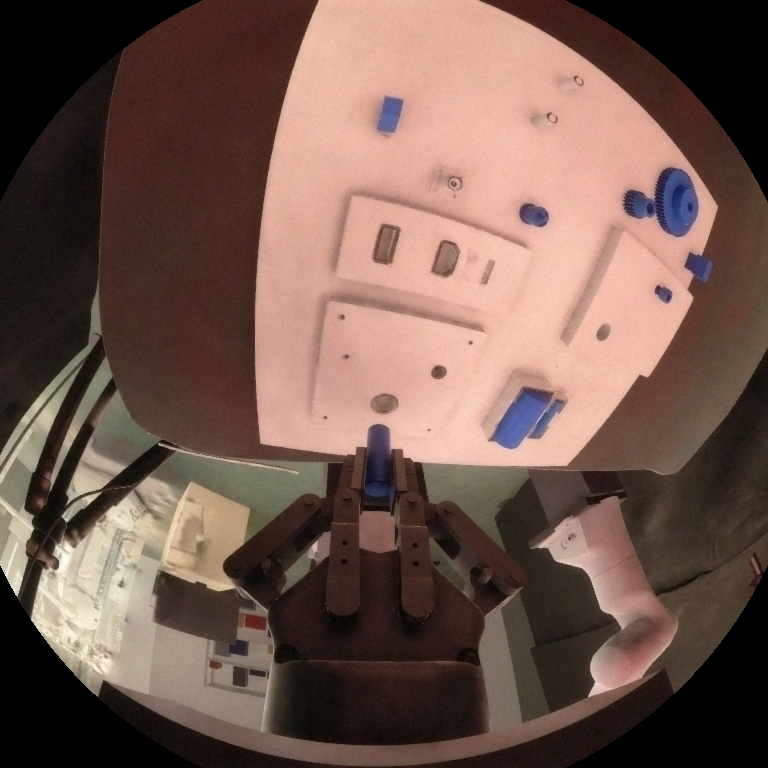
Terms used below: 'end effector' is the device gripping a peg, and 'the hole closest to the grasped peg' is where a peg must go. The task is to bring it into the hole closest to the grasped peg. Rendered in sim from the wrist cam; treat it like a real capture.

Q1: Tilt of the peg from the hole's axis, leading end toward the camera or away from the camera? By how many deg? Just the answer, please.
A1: Away, 5.2°
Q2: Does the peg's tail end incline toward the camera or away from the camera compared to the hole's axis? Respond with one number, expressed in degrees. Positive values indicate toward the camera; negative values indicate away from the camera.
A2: 5.2
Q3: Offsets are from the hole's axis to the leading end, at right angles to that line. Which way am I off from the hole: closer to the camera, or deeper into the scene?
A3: Closer to the camera.
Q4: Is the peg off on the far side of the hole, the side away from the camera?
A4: No
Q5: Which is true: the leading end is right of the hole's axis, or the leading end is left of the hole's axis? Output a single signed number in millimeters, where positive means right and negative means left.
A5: -5.9
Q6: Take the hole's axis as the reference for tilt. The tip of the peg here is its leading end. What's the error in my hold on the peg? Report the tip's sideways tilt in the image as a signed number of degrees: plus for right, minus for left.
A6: 3.8°
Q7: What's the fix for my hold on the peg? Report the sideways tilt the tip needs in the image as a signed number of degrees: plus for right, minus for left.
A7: -3.8°
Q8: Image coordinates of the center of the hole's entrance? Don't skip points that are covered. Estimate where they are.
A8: (384, 404)
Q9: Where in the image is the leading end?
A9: (378, 432)
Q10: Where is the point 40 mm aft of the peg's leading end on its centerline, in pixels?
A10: (377, 477)
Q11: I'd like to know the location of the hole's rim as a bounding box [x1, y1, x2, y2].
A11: [373, 396, 395, 411]
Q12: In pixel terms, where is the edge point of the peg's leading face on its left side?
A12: (367, 432)
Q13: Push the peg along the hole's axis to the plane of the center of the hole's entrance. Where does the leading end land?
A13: (376, 402)
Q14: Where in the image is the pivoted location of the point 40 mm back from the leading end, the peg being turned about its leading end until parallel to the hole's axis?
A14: (382, 480)
